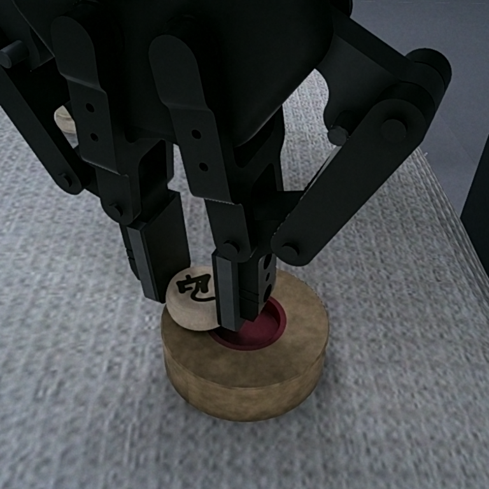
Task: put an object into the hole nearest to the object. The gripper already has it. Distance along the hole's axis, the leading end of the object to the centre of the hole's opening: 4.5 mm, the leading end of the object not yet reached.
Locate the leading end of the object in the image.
(201,308)

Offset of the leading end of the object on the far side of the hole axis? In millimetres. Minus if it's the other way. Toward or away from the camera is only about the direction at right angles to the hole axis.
1

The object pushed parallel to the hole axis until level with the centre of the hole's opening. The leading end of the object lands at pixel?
(202,316)

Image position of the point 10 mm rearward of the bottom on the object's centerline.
(200,288)

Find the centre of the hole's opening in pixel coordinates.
(245,318)

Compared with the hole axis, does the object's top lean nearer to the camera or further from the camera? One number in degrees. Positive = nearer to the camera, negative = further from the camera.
-1

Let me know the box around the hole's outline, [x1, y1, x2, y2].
[210, 293, 280, 345]

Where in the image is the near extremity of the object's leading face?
(200,332)

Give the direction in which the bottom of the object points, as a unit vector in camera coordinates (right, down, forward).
[-0.02, 0.77, 0.63]

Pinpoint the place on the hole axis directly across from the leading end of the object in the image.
(245,309)
